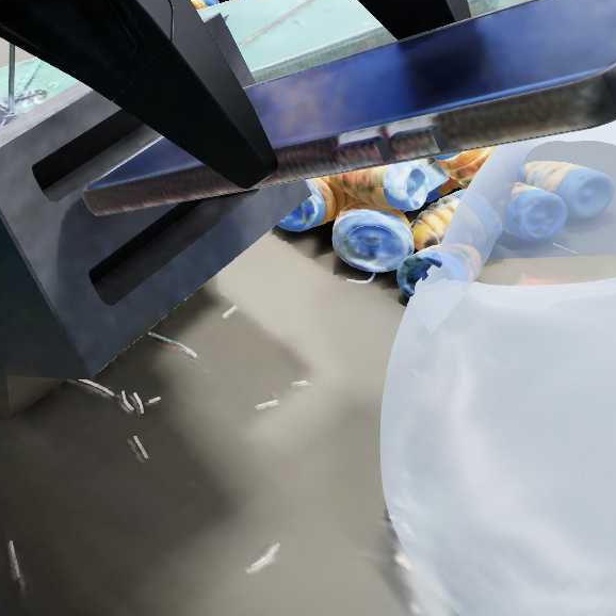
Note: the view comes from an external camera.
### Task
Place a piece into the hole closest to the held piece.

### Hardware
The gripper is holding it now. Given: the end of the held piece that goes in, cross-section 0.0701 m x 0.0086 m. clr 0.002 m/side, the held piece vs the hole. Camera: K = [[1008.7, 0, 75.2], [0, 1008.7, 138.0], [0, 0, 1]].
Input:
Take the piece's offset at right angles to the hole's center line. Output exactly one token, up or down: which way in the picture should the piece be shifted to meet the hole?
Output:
up
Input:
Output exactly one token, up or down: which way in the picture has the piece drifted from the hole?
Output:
down
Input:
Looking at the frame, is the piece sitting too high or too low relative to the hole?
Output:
Too low
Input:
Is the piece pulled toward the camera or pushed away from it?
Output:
pushed
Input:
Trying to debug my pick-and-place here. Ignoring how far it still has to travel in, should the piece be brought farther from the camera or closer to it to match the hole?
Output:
Closer
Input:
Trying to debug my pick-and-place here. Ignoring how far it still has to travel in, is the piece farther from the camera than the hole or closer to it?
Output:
Farther
